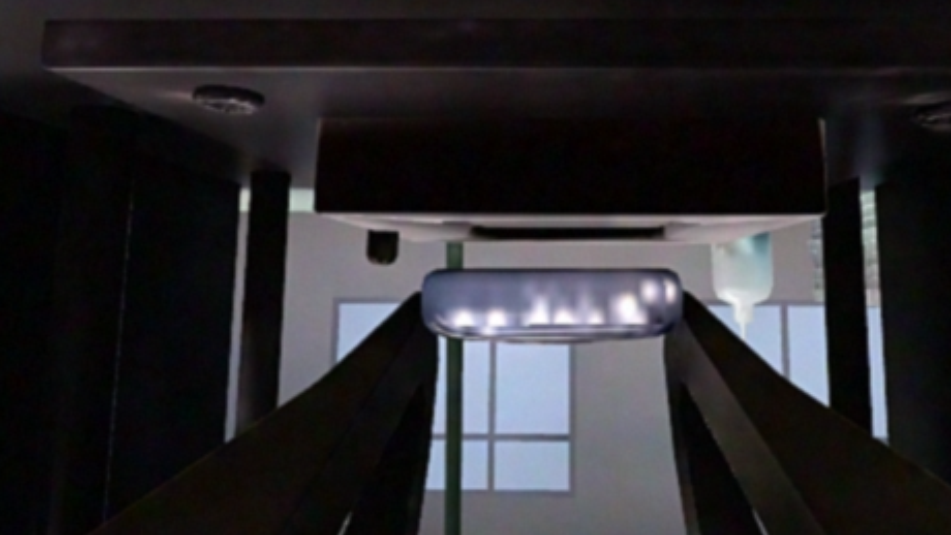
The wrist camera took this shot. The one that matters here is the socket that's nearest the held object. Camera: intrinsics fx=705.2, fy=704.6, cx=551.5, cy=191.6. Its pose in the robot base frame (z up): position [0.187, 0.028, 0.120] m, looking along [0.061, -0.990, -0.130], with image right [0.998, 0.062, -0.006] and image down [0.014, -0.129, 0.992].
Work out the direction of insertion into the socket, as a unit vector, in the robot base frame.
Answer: [0.00, 0.00, -1.00]

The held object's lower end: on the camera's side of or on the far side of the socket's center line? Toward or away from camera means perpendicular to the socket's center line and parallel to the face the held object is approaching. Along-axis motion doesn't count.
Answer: camera's side

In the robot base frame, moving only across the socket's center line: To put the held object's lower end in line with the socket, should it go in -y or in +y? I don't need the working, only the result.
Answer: -y

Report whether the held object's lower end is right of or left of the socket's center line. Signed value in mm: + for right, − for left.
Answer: -3.4

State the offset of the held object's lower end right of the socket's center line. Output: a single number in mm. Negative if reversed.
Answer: -3.4

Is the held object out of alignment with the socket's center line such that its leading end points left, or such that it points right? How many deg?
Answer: 1 deg left

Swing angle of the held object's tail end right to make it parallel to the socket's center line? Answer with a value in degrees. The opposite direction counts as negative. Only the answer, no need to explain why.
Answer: -1

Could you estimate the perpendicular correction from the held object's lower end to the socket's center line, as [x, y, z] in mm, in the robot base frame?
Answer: [5.3, -25.3, 0.0]

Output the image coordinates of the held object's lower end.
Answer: (549, 270)

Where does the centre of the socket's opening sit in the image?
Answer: (568, 232)

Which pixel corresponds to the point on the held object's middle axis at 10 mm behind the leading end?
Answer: (549, 330)

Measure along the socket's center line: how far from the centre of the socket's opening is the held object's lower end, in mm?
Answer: 8.4 mm

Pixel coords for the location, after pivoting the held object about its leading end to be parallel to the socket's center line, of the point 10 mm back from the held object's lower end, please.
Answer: (549, 330)

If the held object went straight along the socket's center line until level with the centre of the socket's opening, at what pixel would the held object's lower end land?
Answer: (549, 221)
